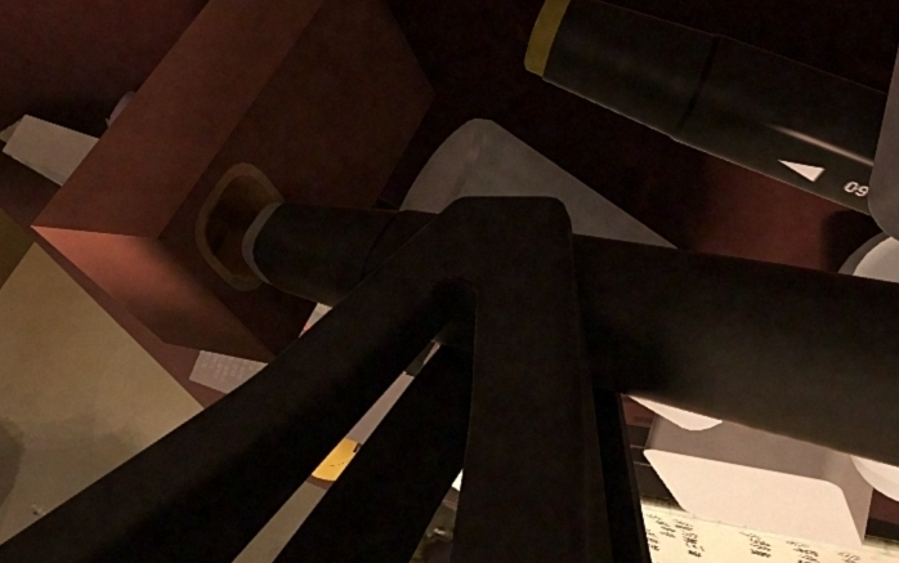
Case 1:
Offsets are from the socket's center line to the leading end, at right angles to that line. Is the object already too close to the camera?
No
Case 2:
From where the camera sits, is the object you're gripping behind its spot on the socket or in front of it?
Behind
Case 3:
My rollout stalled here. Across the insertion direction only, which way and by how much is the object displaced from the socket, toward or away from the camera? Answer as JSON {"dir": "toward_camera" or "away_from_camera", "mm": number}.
{"dir": "away_from_camera", "mm": 2.5}
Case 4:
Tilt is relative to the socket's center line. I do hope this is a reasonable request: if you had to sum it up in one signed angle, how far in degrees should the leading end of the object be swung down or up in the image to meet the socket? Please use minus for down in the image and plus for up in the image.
-5°
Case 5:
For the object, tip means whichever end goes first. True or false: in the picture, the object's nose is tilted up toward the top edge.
True
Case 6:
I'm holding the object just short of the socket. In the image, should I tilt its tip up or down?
Down
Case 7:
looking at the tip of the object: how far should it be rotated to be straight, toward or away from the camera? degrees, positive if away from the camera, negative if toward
-2°
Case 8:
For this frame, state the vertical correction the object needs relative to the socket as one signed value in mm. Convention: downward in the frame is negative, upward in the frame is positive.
+1.9 mm
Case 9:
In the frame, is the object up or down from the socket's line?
It's down from the line in the frame.
